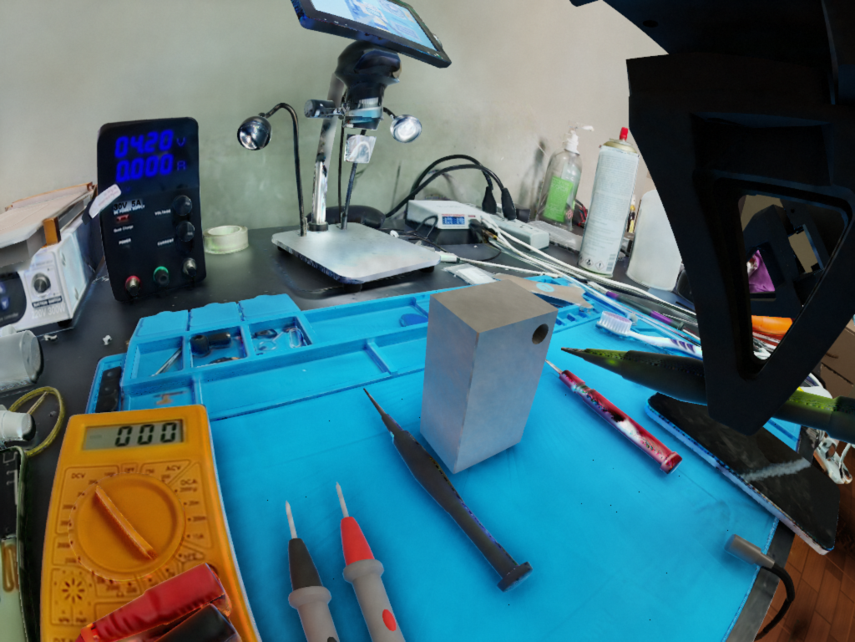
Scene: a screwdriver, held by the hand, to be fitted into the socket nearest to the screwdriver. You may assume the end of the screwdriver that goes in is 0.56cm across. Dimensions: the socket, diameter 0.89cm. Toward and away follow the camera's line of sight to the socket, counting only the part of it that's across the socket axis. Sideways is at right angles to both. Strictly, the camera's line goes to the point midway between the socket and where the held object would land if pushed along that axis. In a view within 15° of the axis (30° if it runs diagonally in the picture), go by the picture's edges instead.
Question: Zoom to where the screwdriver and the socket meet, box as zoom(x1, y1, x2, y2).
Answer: zoom(510, 310, 640, 440)
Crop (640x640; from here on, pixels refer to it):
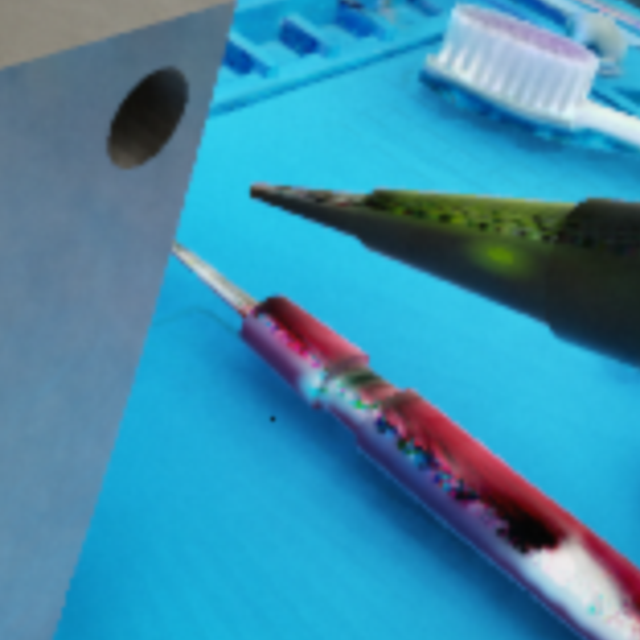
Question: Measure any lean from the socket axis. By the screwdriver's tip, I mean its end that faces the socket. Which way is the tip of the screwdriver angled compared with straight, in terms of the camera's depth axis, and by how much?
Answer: Away from the camera, 10.5°
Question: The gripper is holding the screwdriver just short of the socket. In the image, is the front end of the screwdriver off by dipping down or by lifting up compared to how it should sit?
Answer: down
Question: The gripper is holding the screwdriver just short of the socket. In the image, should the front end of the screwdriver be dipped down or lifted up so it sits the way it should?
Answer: up
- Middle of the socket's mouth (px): (148, 118)
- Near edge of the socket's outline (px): (122, 100)
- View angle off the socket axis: 57.9°
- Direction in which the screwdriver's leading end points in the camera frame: [-0.52, -0.14, 0.85]
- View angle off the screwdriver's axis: 53.2°
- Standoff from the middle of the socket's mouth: 11.5 mm
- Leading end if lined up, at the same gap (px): (254, 194)
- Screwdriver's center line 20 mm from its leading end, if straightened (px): (458, 337)
